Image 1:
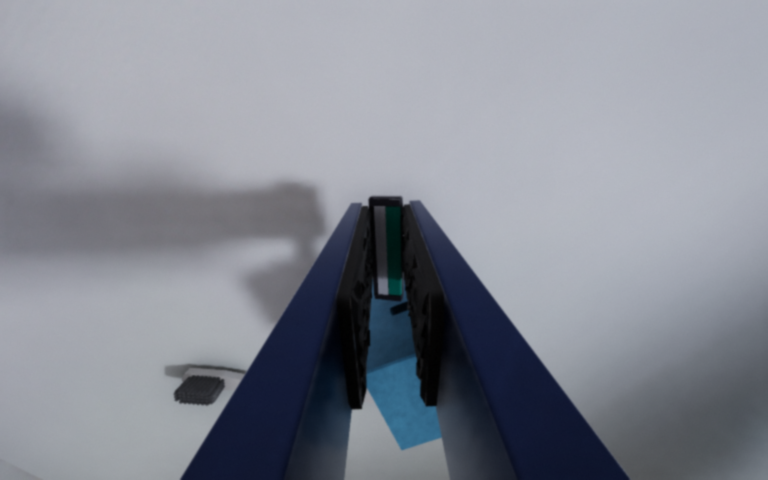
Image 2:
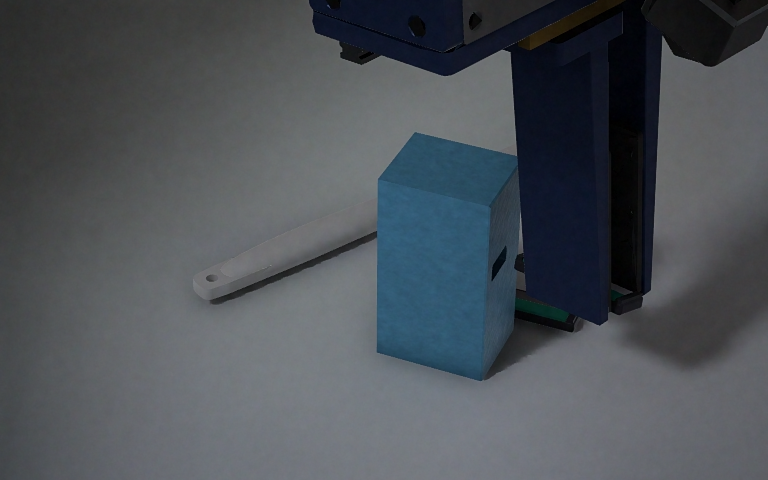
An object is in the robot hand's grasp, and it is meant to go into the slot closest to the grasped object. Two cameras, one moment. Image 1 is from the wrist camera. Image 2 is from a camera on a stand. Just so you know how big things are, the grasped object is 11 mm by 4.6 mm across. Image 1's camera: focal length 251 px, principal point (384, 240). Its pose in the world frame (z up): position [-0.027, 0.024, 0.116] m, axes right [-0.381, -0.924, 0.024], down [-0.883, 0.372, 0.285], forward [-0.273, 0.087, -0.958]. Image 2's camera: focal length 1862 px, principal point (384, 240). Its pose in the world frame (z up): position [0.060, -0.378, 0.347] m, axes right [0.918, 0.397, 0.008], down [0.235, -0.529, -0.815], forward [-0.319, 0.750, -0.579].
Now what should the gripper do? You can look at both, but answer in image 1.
Tilt the object's back end 19 degrees left and 8 degrees to the far side, pivoting on its leading end. Roll it 16 degrees counterclockwise, as seen from its back end. Shift the object 4 mm right. Then push it straight in.

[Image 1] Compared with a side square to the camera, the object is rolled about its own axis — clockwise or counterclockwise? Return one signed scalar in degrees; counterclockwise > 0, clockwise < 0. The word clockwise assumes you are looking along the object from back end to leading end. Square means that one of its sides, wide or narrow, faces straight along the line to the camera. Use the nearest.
-13
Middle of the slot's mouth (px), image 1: (405, 306)
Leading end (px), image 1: (388, 297)
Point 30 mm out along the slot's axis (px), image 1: (374, 237)
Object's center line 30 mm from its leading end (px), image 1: (386, 221)
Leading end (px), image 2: (525, 258)
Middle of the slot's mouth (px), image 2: (499, 262)
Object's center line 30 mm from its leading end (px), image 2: (608, 294)
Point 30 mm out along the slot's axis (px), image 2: (598, 288)
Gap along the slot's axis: 7 mm
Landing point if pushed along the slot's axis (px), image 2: (504, 253)
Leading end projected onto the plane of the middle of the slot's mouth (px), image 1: (395, 311)
